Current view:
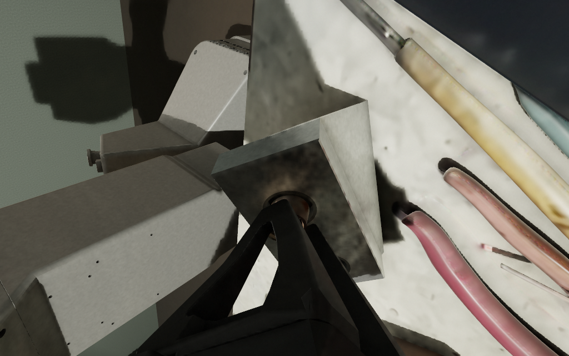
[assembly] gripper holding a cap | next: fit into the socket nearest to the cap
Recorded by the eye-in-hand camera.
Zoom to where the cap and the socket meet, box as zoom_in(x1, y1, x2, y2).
zoom_in(240, 170, 340, 270)
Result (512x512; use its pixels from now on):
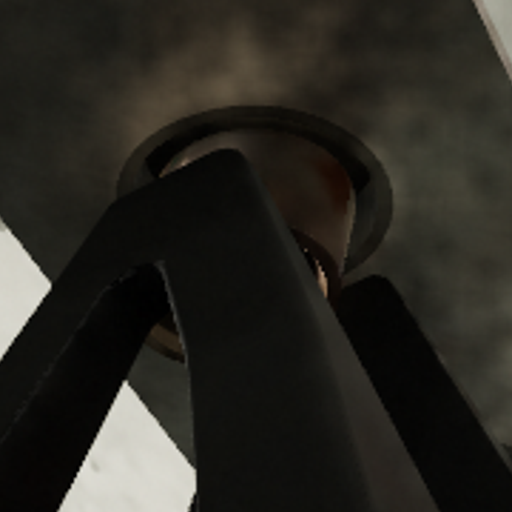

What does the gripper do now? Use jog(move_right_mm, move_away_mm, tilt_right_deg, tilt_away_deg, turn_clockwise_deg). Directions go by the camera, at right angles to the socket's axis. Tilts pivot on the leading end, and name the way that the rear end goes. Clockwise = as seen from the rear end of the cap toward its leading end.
jog(0.0, 1.6, -1, 1, 0)
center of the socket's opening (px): (253, 205)
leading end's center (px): (253, 198)
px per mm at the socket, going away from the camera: 7.1

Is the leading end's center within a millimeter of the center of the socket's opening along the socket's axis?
yes
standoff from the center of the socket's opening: 0.6 mm
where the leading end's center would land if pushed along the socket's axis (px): (254, 194)
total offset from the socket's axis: 1.6 mm
